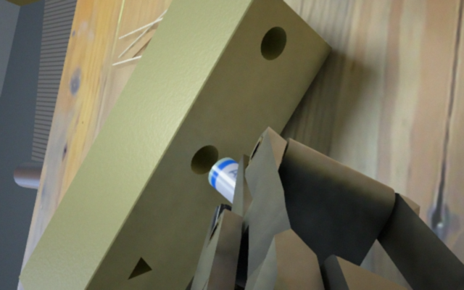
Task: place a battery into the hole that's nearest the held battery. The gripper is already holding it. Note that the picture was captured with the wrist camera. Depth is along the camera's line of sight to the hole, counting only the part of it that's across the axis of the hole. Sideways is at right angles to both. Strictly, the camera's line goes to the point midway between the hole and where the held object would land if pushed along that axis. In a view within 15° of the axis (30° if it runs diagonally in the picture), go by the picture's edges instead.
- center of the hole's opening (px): (204, 160)
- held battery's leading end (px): (221, 171)
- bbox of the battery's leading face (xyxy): [207, 156, 234, 186]
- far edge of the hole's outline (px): (213, 167)
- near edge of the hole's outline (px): (195, 152)
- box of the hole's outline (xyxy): [190, 145, 218, 174]
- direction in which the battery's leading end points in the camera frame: [-0.61, -0.46, 0.65]
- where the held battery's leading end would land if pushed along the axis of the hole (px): (202, 155)
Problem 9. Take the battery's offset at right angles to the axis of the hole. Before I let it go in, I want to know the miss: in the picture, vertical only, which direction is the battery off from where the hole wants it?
Up
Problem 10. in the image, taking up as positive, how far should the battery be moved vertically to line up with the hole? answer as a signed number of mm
-0.7 mm
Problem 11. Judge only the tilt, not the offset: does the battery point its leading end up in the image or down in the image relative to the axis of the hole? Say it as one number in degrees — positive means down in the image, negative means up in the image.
-0.1
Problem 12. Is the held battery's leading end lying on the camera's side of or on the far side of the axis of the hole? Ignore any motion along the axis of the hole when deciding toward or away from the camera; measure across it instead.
camera's side
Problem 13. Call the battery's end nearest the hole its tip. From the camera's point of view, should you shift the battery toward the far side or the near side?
The far side
